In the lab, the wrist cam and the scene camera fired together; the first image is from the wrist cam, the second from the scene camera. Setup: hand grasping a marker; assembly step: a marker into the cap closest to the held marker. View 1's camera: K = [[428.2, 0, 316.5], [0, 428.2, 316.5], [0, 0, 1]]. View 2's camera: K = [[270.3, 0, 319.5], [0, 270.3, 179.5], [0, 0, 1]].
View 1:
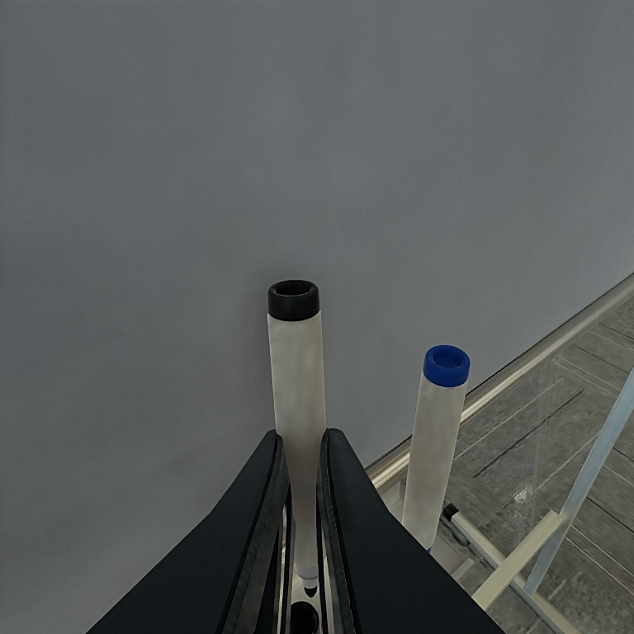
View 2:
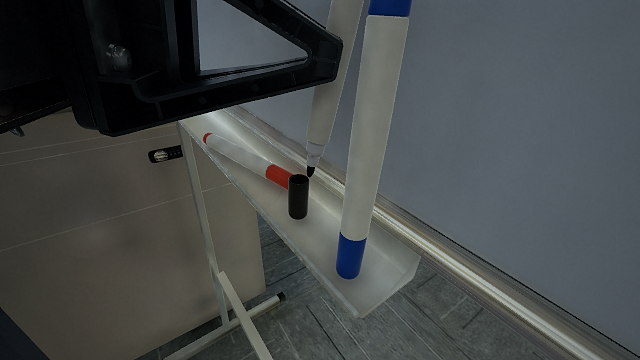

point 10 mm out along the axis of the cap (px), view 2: [298, 161]
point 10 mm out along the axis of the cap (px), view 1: [298, 606]
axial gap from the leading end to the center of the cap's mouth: 3.3 mm
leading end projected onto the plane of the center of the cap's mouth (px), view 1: [311, 600]

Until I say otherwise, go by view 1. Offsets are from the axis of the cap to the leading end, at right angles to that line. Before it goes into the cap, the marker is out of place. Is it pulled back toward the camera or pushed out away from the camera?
Pushed out

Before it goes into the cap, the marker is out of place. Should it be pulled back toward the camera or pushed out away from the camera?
Pulled back
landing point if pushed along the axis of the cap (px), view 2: [308, 182]
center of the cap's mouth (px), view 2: [298, 179]
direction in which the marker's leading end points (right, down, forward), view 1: [0.03, 0.90, 0.44]

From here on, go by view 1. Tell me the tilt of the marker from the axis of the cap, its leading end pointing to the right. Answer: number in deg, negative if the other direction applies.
-1
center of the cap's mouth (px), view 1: [300, 620]
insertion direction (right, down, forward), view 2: [-0.04, 0.85, 0.52]
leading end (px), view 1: [311, 595]
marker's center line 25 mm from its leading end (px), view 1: [307, 537]

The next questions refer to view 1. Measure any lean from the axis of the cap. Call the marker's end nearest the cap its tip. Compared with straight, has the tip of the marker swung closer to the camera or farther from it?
closer
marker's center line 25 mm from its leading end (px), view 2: [319, 129]
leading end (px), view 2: [309, 177]
